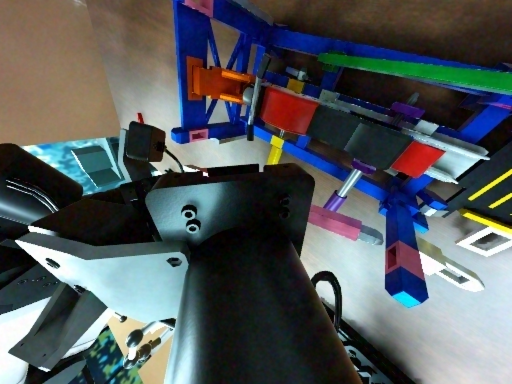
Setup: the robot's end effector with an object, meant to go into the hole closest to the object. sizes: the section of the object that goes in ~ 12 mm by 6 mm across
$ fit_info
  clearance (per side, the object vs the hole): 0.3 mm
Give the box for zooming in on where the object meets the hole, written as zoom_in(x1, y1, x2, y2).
zoom_in(270, 160, 410, 300)
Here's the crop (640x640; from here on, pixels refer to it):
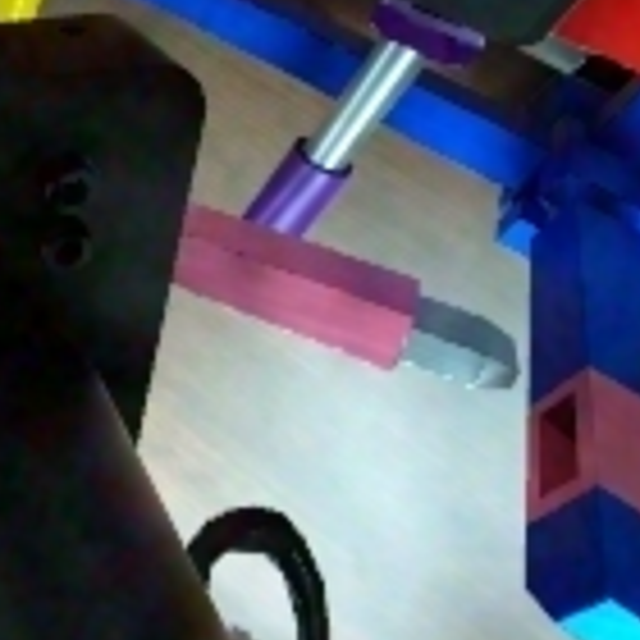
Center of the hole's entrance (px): (558, 443)
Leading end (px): (513, 364)
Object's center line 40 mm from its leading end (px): (228, 258)
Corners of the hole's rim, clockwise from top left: (540, 417), (576, 392), (579, 475), (539, 498)
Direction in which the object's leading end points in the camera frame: [0.82, 0.30, -0.49]
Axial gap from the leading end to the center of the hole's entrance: 8.3 mm
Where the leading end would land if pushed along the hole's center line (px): (576, 403)
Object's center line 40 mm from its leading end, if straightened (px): (253, 207)
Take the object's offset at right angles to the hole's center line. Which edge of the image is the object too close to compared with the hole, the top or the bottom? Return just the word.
top
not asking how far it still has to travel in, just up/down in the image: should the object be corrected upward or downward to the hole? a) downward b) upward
a
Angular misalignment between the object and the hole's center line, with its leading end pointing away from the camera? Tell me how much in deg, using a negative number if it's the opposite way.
-6.8
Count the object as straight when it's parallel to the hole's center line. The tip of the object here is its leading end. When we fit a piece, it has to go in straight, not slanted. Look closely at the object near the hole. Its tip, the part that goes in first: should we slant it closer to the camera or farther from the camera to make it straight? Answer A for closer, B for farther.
B
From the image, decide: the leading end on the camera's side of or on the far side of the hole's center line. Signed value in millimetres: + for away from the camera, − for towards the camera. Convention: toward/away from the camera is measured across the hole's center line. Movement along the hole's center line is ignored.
3.0
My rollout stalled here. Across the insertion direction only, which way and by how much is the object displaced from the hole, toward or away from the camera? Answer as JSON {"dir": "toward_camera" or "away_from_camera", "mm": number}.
{"dir": "away_from_camera", "mm": 3.0}
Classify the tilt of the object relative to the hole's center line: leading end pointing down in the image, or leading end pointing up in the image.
Up
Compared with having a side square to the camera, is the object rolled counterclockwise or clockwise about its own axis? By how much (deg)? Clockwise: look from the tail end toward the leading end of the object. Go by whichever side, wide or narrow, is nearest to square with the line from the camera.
Clockwise, 25.8°
